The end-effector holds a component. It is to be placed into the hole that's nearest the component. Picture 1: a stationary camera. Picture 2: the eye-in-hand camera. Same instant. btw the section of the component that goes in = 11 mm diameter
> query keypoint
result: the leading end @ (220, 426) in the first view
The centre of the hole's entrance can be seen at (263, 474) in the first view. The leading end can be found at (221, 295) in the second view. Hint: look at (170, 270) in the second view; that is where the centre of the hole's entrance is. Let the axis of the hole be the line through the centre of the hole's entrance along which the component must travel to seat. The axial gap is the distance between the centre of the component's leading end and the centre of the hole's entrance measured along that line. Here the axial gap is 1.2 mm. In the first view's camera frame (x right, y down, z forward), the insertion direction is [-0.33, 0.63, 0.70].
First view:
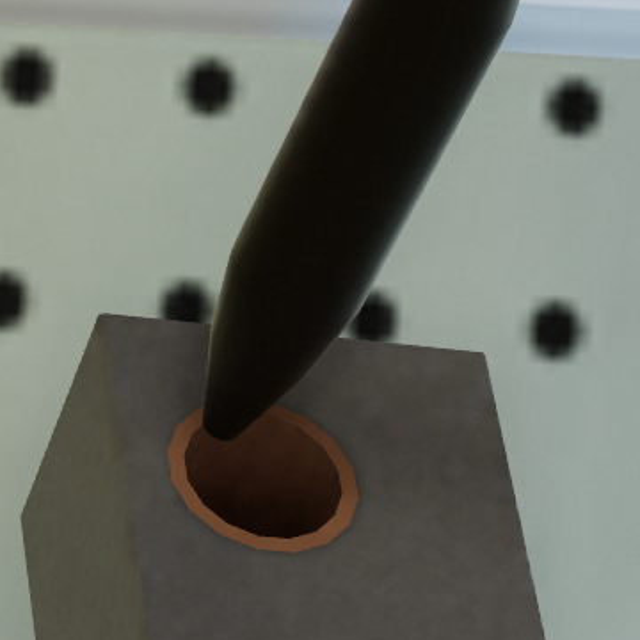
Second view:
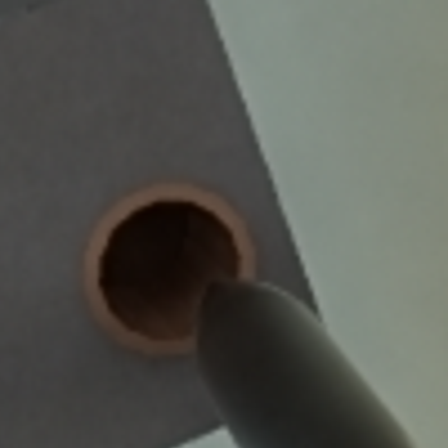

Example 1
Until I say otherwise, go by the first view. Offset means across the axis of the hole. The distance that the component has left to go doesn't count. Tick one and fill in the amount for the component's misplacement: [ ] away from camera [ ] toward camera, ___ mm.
Away from camera, 2 mm
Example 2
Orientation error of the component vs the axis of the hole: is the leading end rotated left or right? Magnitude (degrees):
Left, 2°
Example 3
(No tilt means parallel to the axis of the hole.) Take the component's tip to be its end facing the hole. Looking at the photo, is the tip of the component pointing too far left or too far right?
It's pointing too far left.
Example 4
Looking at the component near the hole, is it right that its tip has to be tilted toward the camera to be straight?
No
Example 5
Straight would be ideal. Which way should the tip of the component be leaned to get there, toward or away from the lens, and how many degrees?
Away from the lens, 3°
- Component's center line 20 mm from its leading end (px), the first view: (306, 255)
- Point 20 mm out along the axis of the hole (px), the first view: (336, 310)
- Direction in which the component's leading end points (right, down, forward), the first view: [-0.38, 0.65, 0.66]
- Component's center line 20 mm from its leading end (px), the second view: (267, 361)
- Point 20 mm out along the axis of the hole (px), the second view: (222, 322)
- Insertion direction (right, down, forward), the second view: [-0.26, -0.20, 0.95]
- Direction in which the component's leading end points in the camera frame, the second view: [-0.21, -0.25, 0.95]
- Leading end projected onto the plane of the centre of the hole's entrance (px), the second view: (218, 292)
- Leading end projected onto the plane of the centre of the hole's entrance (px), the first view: (216, 435)
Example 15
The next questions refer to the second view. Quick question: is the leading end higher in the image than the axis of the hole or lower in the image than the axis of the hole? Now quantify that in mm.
Lower, 2 mm
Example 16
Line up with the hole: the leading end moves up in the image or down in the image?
Up
